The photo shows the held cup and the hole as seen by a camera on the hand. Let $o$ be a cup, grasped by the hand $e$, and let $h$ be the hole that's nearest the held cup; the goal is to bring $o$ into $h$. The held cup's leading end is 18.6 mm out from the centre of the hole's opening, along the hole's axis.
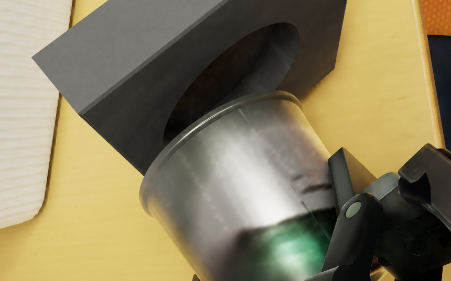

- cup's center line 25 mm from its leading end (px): [262, 211]
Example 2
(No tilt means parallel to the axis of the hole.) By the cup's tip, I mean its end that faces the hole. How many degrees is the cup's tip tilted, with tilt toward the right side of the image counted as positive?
6°
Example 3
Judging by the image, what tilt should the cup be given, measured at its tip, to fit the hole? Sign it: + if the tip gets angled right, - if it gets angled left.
-6°
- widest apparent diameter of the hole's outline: 178 px
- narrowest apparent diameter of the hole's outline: 66 px
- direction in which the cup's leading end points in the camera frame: [-0.54, -0.71, 0.44]
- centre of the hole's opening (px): [234, 92]
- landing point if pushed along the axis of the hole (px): [193, 122]
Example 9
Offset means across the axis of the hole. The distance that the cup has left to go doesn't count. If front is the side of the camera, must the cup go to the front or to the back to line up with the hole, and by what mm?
To the back, 6.7 mm.
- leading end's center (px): [224, 157]
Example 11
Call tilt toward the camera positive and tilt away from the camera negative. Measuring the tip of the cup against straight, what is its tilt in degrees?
-9°
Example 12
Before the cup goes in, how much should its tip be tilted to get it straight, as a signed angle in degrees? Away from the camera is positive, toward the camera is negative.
-9°
